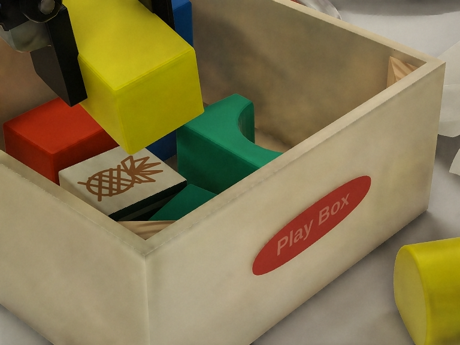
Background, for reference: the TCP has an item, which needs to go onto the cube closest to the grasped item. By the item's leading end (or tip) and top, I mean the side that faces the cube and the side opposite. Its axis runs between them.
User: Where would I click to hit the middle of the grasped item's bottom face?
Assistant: [115, 82]
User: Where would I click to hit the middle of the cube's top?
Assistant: [122, 174]
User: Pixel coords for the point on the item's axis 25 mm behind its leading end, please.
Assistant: [104, 24]
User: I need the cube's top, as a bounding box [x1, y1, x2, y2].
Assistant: [56, 137, 188, 216]
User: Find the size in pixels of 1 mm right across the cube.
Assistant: 3.1
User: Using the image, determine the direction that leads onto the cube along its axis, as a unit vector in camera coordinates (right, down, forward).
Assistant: [0.01, 0.81, 0.58]
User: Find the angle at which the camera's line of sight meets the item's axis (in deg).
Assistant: 46°
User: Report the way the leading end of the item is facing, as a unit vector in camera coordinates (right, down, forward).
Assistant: [0.05, 0.65, 0.76]
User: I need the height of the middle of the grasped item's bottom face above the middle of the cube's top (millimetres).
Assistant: 24 mm
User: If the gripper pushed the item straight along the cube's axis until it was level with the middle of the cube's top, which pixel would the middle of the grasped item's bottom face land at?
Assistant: [120, 143]
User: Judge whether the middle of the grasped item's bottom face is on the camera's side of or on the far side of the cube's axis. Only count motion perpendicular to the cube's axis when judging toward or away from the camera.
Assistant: Far side
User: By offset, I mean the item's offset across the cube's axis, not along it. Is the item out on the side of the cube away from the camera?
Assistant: Yes
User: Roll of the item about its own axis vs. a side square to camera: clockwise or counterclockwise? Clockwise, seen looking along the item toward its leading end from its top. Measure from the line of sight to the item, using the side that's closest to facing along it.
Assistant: Counterclockwise
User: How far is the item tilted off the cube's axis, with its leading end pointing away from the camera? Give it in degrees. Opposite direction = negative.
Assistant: 14
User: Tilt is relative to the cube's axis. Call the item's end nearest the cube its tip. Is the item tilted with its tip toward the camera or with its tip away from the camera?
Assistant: It's tilted 14° with its tip away from the camera.
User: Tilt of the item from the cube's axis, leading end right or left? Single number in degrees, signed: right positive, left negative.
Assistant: 4
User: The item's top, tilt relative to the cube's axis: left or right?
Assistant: Left
